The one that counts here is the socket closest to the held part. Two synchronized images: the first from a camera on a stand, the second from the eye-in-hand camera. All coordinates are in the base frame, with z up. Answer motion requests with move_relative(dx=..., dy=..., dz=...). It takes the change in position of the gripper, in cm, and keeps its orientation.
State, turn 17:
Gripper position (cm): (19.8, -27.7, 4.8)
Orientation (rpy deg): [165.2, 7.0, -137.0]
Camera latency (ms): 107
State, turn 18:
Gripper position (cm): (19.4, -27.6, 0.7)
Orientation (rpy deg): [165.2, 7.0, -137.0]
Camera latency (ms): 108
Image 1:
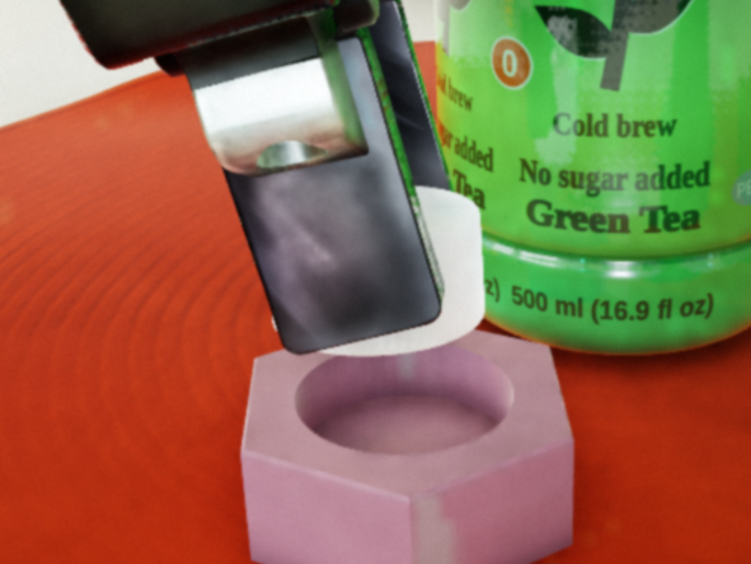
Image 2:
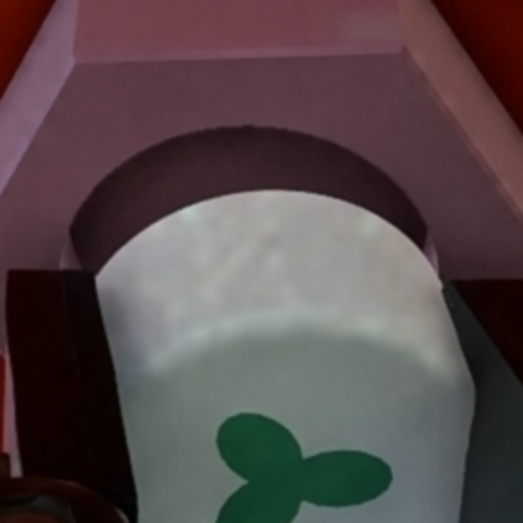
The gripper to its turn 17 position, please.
move_relative(dx=0.4, dy=-0.1, dz=4.1)

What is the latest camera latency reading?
108 ms
